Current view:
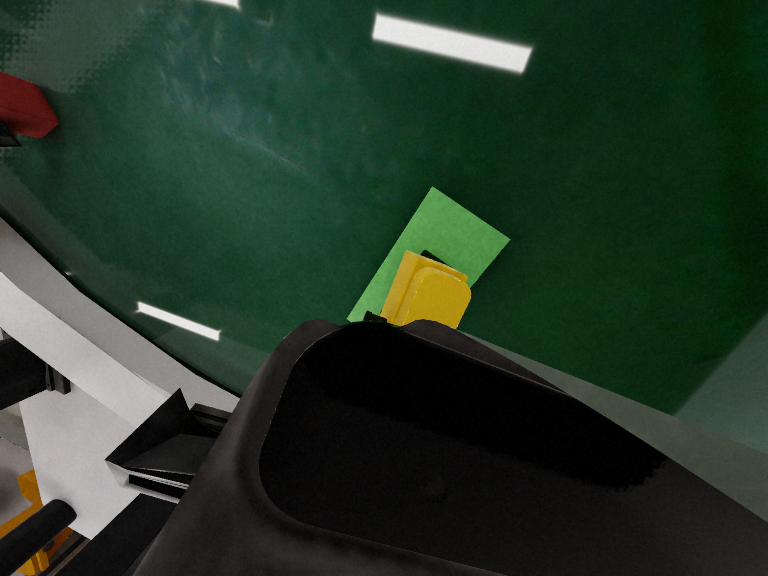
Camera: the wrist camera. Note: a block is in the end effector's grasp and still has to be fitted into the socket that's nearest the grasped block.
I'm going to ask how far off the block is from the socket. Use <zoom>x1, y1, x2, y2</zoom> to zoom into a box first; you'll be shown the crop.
<zoom>320, 190, 520, 390</zoom>
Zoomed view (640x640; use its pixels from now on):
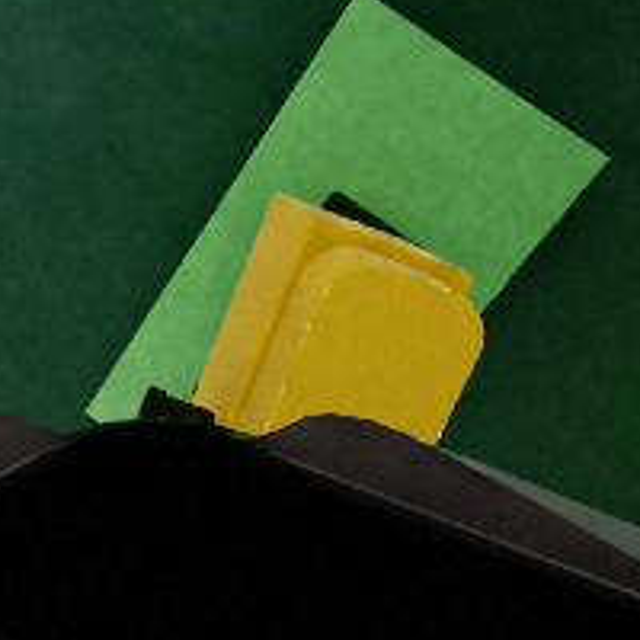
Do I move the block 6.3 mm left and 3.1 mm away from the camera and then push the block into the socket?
Not yet. That move goes the wrong way. Swing the block's back end 14 degrees left and 3 degrees away from the camera, pivoting on its leading end. Turn it 12 degrees clockwise, as seen from its back end. Shift the block 6.3 mm right and 3.1 mm away from the camera. Then slide it straight in.
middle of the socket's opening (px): (313, 345)
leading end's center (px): (286, 346)
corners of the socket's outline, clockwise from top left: (334, 187), (463, 275), (295, 484), (180, 407)
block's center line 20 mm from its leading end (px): (303, 376)
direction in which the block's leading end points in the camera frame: [-0.06, -0.26, 0.96]
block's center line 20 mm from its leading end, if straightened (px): (279, 377)
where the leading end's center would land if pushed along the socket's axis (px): (290, 329)
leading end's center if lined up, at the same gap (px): (311, 363)
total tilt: 14 degrees
